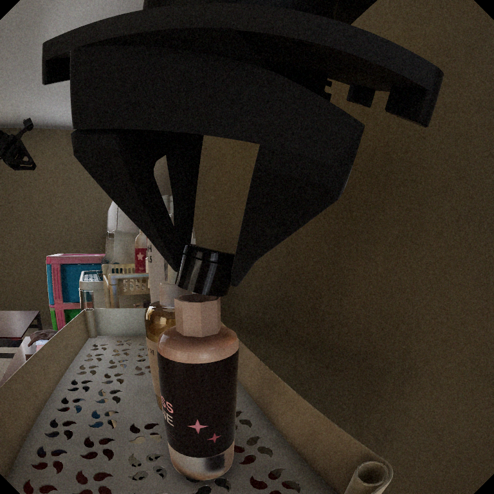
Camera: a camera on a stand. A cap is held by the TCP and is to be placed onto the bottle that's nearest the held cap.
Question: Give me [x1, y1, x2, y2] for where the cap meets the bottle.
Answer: [160, 220, 260, 320]
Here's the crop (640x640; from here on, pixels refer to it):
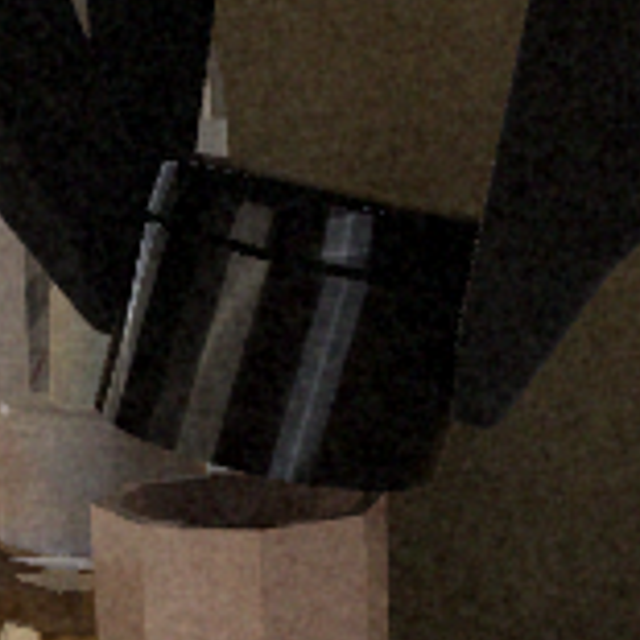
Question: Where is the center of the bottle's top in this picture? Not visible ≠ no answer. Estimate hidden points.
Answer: x=239, y=496
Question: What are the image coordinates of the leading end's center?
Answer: x=267, y=436
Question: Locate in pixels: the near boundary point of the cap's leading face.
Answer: x=268, y=478
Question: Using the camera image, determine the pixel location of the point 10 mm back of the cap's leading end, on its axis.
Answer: x=294, y=307
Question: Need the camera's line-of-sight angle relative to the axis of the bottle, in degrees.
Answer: 78
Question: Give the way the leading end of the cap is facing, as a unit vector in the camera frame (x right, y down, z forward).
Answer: [-0.22, 0.98, -0.01]
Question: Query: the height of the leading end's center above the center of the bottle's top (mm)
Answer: 3.9
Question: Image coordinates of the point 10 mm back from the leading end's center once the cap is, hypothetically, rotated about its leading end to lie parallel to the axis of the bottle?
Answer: x=265, y=303
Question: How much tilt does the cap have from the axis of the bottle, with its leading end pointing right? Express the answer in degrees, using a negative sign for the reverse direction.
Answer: -12
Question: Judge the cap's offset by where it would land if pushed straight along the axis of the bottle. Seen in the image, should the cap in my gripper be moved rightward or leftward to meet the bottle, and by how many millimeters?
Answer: Leftward, 2.2 mm
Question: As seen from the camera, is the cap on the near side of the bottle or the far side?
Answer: far
